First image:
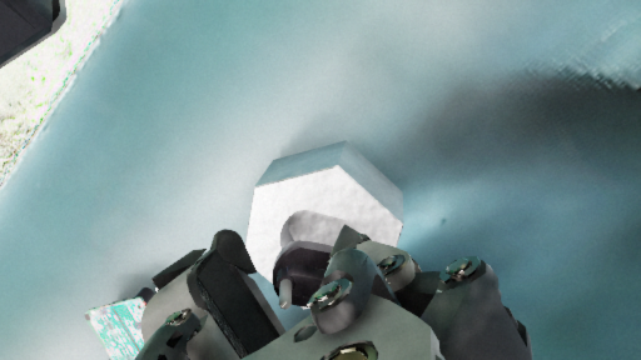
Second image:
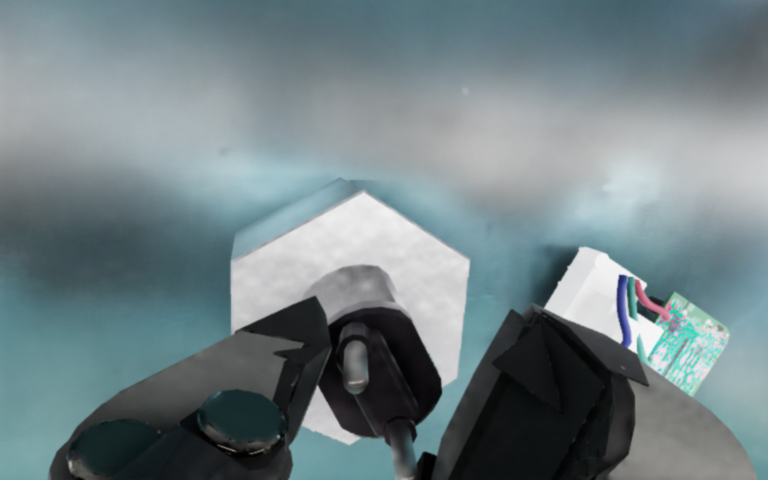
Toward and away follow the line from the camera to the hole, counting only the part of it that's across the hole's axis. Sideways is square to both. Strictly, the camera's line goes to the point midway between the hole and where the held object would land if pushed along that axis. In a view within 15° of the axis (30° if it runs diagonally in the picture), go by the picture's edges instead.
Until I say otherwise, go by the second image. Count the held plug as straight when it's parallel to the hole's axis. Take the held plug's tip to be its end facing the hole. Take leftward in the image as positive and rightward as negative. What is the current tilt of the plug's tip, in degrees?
-9°
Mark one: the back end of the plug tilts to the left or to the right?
left
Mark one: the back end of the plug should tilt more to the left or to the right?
right
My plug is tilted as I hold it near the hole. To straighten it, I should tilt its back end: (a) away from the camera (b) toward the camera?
a
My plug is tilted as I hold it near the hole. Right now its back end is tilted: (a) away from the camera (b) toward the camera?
b
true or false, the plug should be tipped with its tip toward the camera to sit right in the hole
true
